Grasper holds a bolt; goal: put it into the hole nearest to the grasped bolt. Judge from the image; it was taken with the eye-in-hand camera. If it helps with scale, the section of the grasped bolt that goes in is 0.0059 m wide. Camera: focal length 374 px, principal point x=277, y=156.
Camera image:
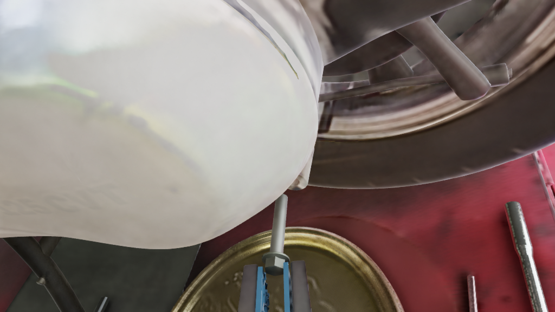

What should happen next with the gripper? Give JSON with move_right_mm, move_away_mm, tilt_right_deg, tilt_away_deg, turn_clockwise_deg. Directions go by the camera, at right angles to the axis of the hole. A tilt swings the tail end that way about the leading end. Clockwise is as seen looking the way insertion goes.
{"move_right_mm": 4.0, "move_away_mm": 2.1, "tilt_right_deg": -5, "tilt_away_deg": 4, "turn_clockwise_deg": 0}

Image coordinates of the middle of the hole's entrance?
x=293, y=182

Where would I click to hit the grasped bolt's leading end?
x=281, y=196

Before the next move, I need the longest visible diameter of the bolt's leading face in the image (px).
12

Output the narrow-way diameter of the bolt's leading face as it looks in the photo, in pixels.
7

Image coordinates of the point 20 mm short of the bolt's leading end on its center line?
x=278, y=231

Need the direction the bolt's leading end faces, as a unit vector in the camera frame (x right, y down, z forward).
[0.08, -0.71, 0.70]

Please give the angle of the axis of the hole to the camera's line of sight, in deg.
53

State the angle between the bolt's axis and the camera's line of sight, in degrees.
52

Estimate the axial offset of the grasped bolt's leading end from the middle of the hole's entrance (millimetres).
11.8

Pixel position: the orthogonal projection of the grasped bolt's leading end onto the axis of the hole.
x=289, y=200

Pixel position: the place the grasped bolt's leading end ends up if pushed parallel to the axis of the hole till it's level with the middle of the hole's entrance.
x=285, y=178
